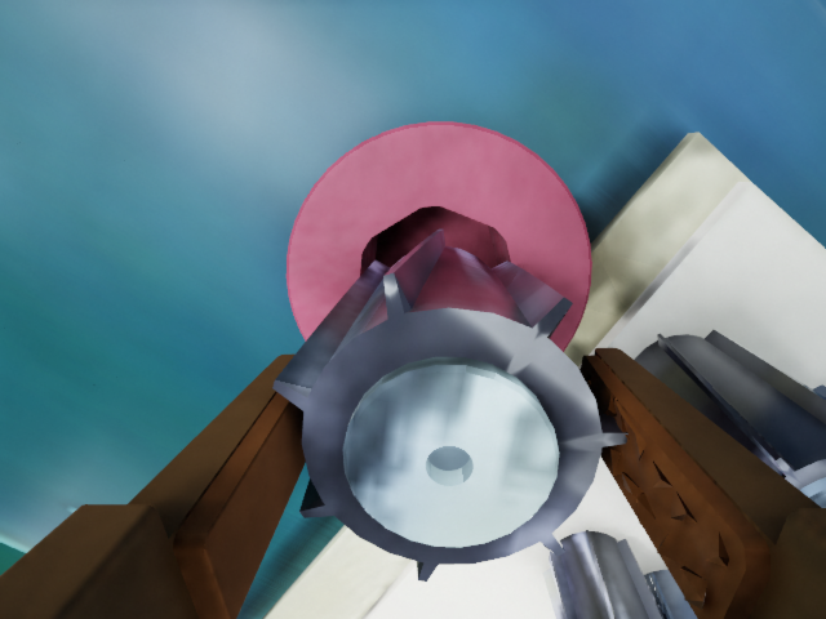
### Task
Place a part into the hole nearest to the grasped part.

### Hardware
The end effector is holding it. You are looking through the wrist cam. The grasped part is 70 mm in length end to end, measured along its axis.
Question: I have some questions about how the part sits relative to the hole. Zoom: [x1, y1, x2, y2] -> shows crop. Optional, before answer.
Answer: [160, 110, 650, 600]
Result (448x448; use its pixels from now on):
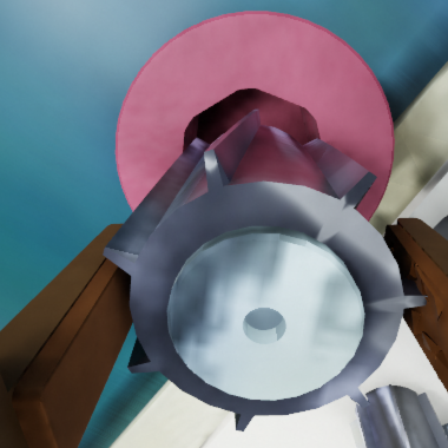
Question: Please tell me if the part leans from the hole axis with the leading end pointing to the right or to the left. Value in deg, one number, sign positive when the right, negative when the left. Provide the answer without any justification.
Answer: 0
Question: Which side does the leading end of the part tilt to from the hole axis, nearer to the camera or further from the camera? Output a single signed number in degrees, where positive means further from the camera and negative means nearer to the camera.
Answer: 5
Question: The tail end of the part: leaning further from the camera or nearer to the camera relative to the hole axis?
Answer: nearer
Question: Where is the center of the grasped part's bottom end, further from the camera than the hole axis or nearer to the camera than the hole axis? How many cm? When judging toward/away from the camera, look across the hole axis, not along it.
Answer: 0.56 cm further
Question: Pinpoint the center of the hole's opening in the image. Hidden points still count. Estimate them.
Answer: (252, 165)
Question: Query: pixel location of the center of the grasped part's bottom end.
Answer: (255, 183)
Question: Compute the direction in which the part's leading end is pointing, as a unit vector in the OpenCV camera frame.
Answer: [0.05, -0.28, 0.96]
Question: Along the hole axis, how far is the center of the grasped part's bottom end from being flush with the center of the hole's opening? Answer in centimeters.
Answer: 0.25 cm
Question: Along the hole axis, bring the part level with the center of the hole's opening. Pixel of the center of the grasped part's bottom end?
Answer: (254, 180)
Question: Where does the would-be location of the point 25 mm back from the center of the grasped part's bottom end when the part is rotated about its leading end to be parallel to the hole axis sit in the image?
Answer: (257, 217)
